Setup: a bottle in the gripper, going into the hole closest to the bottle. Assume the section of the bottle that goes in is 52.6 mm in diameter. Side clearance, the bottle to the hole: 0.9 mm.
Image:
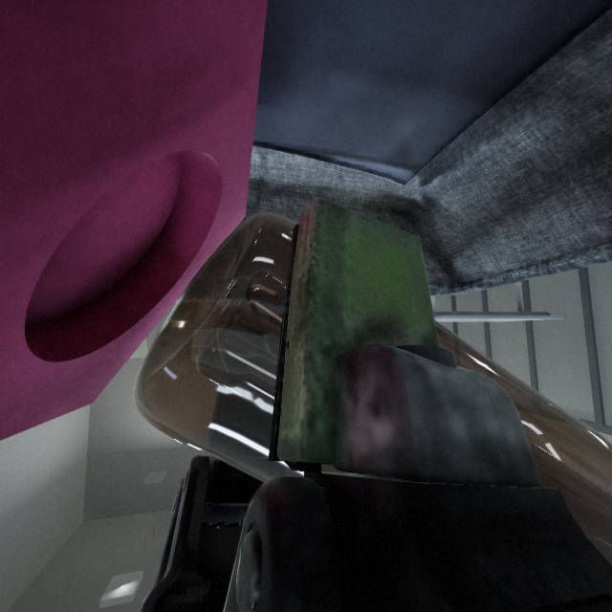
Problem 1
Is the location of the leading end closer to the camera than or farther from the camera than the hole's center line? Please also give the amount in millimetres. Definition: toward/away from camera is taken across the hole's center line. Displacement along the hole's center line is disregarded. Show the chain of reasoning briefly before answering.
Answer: Leading end at (202, 299), hole at (150, 261)
Gap along the axis ≈ 15.0 mm
Pushed straight in, it lands at (144, 260)
Its miss has a component of 5.2 px closer to the camera
Scale that way ≈ 1.84 px/mm
Offset = 5.2 / 1.84 = 2.8 mm
Answer: 2.8 mm closer
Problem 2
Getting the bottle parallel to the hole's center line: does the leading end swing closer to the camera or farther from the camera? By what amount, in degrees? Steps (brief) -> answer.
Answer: If it were straight, the bottle would be seen about 80° from end-on
It's seen about 81° from end-on
Its rear end leans 81 - 80 = 1° farther from the camera, so its leading end points closer to the camera
Answer: 1° farther
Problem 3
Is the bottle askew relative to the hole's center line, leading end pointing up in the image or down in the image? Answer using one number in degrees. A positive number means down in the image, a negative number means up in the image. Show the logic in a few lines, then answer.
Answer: Leading end at (202, 299)
50 mm back along its center line: (375, 405)
If it were straight, that would be at (372, 414)
The difference has a component of 9.9 px up in the image
At about 4.01 px/mm, that's 9.9 / 4.01 = 2.5 mm
Its rear end leans asin(2.5 / 50) = 3° that way, so its leading end points down in the image
Answer: 3
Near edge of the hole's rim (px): (83, 214)
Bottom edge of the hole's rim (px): (66, 361)
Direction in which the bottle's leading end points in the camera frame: [-0.83, -0.54, -0.16]
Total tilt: 3°
